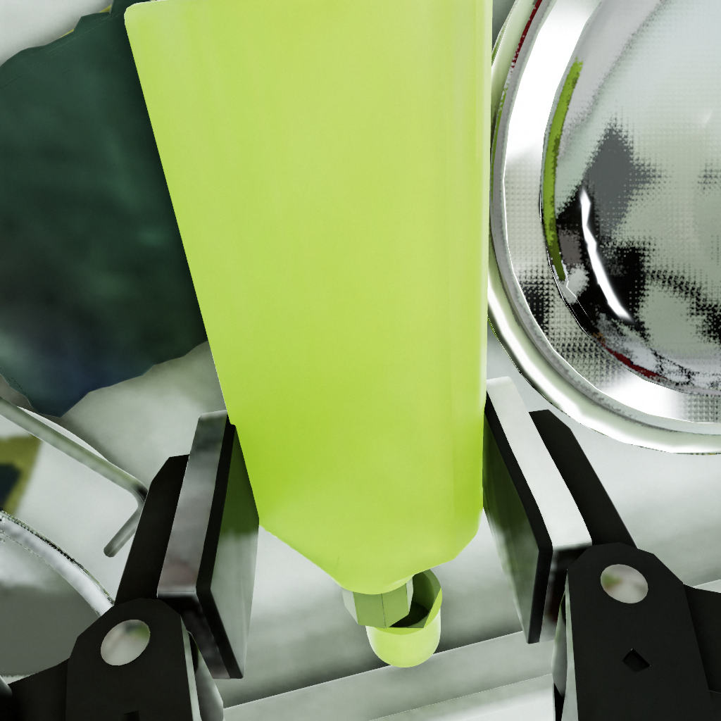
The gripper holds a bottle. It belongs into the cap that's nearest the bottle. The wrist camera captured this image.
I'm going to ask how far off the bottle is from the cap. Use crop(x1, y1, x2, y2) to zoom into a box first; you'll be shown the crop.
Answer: crop(220, 271, 670, 721)
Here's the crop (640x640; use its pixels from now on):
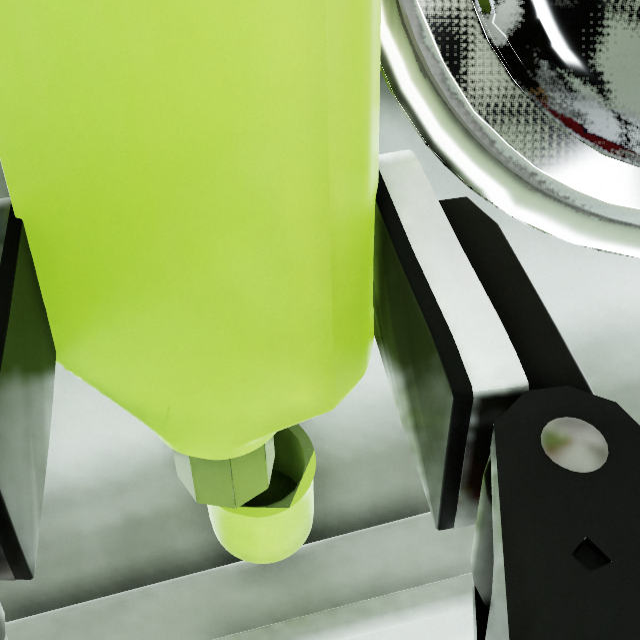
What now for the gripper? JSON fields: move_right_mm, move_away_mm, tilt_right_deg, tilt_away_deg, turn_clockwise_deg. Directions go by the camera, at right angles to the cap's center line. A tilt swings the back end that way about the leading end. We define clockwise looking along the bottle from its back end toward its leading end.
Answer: {"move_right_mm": 4.7, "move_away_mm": 8.5, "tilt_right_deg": -1, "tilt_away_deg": -5, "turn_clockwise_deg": 0}
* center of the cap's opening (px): [255, 460]
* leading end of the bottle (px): [226, 464]
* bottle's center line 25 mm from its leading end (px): [211, 344]
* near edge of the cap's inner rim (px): [262, 507]
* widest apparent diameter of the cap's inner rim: 98 px
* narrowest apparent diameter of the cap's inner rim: 88 px
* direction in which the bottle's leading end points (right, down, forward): [0.10, 0.84, 0.53]
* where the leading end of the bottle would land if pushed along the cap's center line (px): [233, 513]
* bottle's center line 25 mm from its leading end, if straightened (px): [209, 356]
